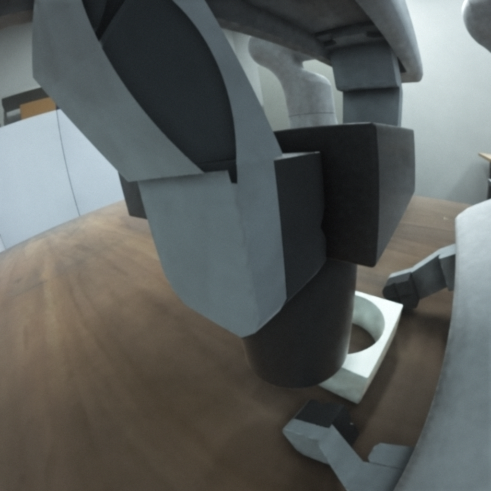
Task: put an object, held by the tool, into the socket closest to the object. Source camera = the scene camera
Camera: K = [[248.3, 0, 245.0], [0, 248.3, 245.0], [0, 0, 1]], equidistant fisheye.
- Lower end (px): [296, 347]
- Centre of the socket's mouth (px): [340, 319]
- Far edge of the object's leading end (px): [301, 314]
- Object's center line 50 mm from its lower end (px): [285, 205]
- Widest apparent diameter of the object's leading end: 102 px
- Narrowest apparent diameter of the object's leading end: 75 px
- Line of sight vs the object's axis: 42.1°
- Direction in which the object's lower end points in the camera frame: [0.16, 0.91, 0.39]
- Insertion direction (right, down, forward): [0.14, 0.90, 0.40]
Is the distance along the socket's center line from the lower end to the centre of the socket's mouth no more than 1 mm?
No
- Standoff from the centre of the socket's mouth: 9.7 mm
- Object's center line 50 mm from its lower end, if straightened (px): [288, 205]
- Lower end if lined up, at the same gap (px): [342, 302]
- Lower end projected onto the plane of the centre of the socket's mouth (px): [296, 363]
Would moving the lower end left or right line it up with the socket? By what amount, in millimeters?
Right, 16.7 mm
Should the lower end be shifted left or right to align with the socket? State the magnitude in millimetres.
Right, 16.7 mm
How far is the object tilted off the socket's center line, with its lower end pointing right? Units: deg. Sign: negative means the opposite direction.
+0.7
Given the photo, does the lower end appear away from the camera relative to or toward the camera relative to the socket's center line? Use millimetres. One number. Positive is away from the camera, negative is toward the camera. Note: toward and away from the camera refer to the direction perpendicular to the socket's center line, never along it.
-25.9
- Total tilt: 0.8°
